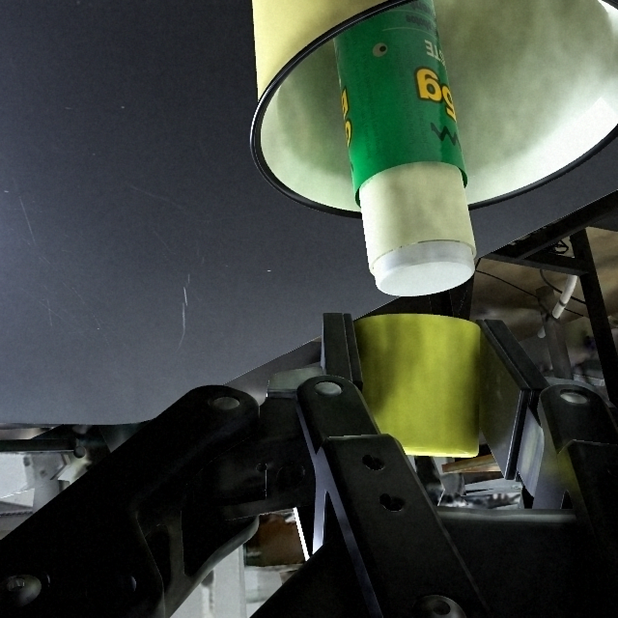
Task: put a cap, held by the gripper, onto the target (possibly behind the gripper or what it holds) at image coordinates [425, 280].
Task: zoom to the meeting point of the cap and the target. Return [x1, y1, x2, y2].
[300, 210, 570, 480]
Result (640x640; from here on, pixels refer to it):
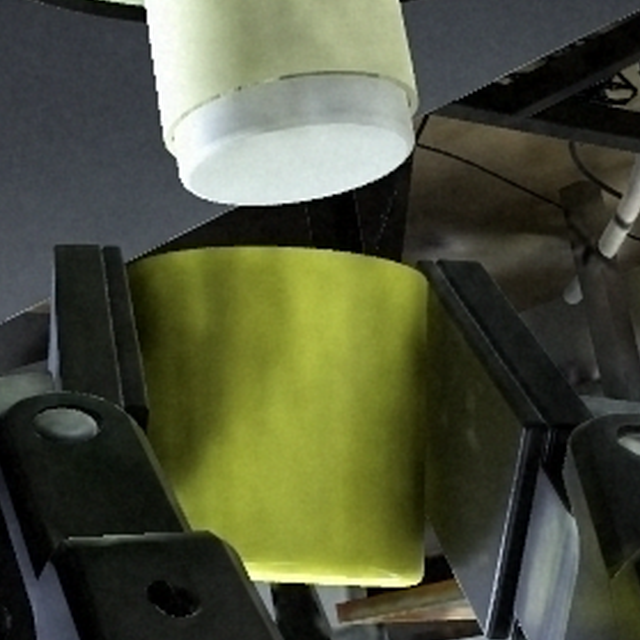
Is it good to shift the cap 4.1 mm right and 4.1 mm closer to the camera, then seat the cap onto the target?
Not yet. That move goes the wrong way. Tilt the cap's tail end 10° right and 4° closer to the camera, pivoting on its leading end. Move the cap 4.1 mm right and 4.1 mm farther from the camera. Then push it straight on.
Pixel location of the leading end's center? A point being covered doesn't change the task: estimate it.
[274, 278]
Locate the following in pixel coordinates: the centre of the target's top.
[297, 167]
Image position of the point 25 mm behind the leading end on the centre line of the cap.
[267, 527]
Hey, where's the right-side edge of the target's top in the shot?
[417, 148]
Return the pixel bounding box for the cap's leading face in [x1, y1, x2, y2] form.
[125, 245, 426, 307]
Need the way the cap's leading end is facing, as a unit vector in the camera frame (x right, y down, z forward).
[0.06, -0.97, 0.22]
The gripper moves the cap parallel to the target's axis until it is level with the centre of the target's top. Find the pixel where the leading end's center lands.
[256, 160]
